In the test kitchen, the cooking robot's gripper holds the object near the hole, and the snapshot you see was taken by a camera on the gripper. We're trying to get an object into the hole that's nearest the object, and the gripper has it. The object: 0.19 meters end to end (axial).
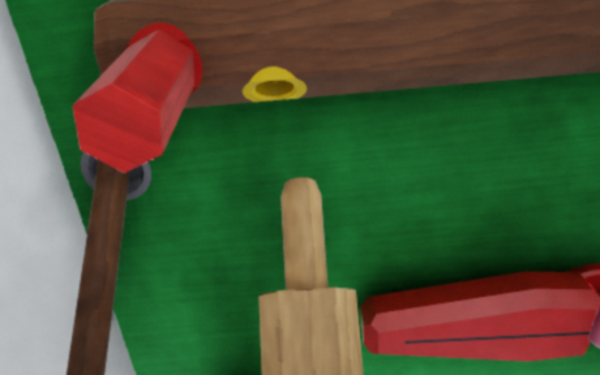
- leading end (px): [300, 181]
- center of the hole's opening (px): [274, 90]
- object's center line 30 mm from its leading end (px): [309, 336]
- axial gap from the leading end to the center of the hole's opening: 21.9 mm
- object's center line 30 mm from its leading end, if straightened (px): [309, 336]
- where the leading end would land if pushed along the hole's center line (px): [293, 80]
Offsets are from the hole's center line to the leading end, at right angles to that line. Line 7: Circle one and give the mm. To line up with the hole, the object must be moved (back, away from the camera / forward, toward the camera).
Back, away from the camera, 4.3 mm
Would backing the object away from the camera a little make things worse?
No
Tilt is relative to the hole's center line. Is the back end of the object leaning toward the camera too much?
Yes
